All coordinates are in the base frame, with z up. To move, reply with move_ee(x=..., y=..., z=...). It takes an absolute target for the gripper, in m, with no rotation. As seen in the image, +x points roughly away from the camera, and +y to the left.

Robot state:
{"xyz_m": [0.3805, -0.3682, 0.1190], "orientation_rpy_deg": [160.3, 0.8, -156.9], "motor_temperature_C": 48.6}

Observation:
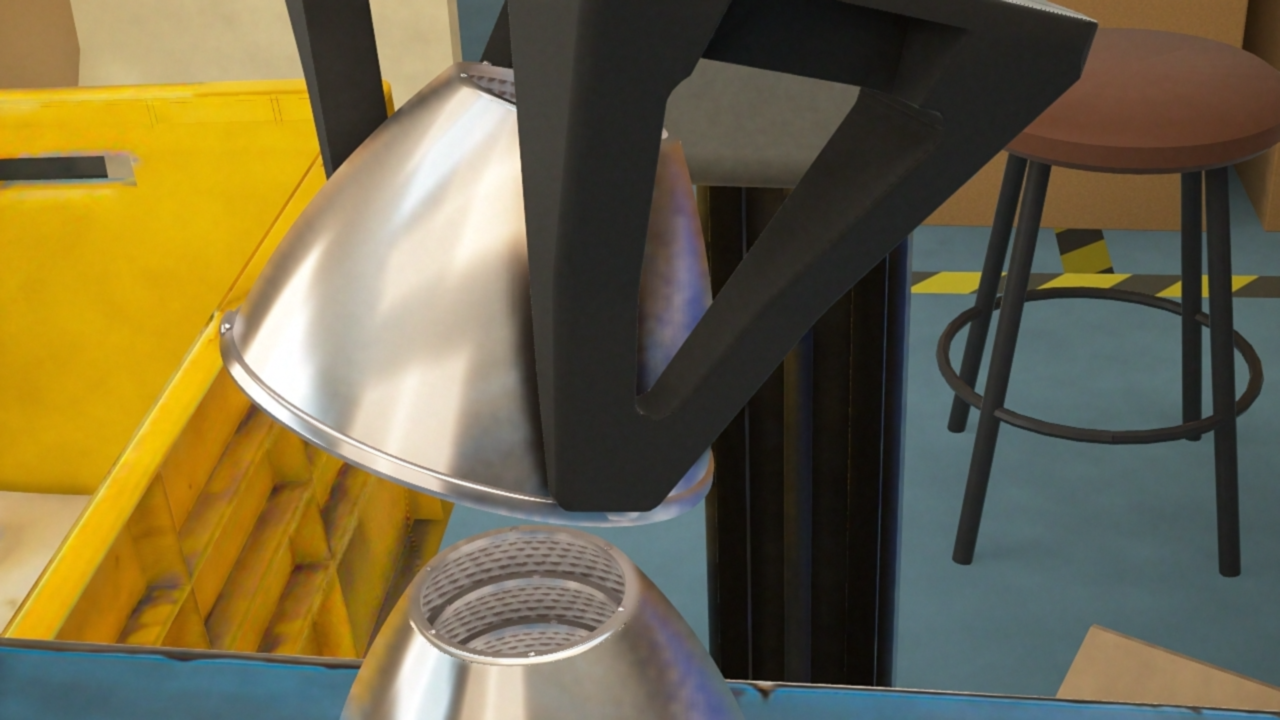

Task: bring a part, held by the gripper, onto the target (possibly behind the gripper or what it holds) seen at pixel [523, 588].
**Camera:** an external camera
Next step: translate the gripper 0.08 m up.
move_ee(x=0.3805, y=-0.3682, z=0.1990)
